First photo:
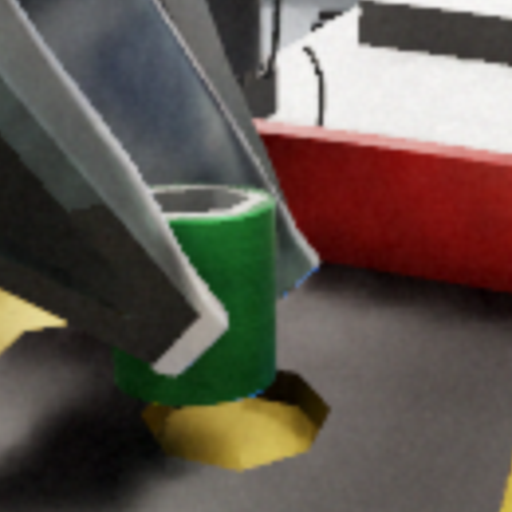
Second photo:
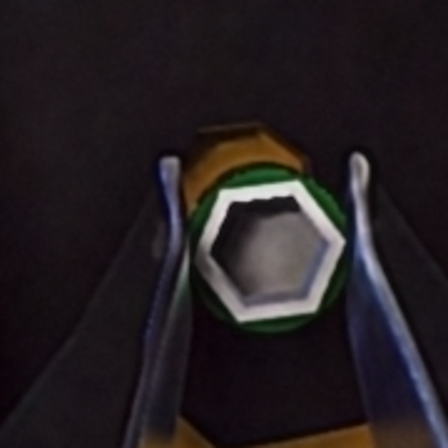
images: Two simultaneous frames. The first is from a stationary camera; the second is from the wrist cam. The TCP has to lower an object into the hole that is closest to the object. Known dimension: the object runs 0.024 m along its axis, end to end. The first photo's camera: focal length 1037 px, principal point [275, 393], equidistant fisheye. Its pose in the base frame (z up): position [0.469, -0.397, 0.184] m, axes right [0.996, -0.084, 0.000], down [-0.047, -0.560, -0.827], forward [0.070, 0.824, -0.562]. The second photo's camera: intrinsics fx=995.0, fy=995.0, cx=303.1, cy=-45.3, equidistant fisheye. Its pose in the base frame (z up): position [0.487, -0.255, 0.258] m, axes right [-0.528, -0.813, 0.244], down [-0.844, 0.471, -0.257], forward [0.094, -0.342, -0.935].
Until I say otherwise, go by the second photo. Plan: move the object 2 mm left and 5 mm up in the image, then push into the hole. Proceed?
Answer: No. Swing the object's back end 9° right and 5° up in the image, pivoting on its leading end. Then make that move, and guide it straight in.
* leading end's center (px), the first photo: [195, 374]
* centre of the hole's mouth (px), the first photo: [236, 411]
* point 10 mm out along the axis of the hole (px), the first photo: [234, 349]
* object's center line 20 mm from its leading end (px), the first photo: [190, 230]
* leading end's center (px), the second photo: [261, 232]
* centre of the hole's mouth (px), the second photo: [241, 200]
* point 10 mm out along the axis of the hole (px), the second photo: [253, 199]
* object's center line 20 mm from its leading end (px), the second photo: [267, 248]
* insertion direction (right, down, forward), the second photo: [-0.24, 0.26, 0.93]
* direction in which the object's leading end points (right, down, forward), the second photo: [-0.08, 0.17, 0.98]
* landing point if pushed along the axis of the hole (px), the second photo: [254, 232]
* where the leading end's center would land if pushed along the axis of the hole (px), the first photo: [196, 409]
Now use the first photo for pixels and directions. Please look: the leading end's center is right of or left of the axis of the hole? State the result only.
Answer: left
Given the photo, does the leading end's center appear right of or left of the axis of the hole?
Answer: left
